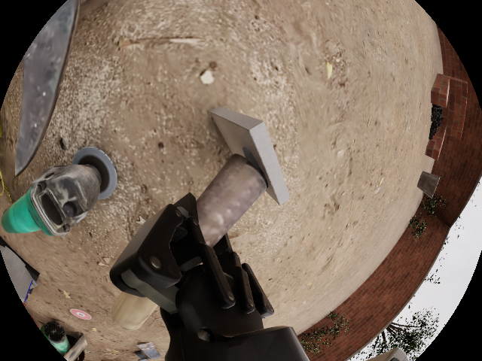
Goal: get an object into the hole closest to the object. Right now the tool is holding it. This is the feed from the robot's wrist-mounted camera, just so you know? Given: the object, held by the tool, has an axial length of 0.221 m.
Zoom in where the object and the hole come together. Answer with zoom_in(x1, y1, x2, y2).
zoom_in(190, 130, 320, 260)
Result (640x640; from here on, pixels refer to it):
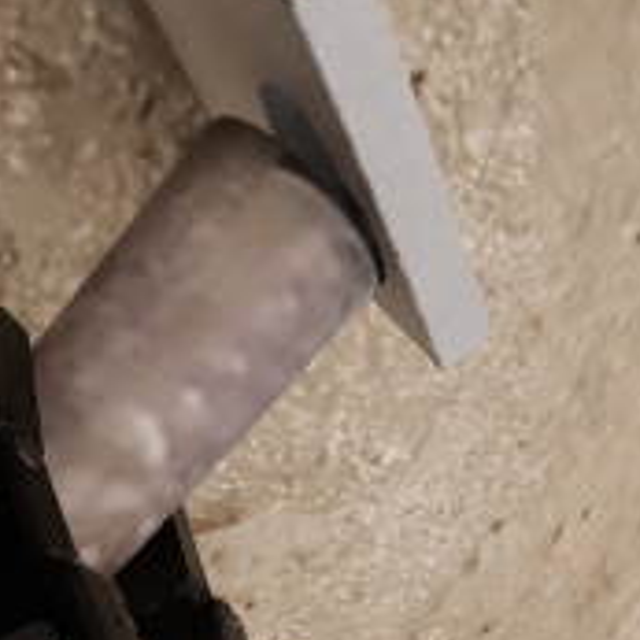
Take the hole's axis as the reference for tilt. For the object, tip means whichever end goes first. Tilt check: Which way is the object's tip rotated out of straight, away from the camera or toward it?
The tip is rotated 13° away from the camera.
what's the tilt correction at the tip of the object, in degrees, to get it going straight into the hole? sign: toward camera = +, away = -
+13°
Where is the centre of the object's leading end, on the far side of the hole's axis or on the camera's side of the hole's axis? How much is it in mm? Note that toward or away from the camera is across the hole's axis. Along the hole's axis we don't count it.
Unclear from this view: somewhere between 18 mm to the camera's side and 1 mm to the camera's side. A closer look or another angle would help.
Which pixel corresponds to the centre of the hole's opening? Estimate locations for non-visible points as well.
[322, 185]
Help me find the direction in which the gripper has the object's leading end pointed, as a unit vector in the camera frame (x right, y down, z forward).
[0.61, -0.73, 0.31]
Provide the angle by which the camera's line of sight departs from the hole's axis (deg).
78
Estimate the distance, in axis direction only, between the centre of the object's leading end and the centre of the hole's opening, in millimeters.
9
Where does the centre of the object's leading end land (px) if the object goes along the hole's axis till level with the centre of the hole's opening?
[326, 185]
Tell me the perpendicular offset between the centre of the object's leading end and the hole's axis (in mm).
4
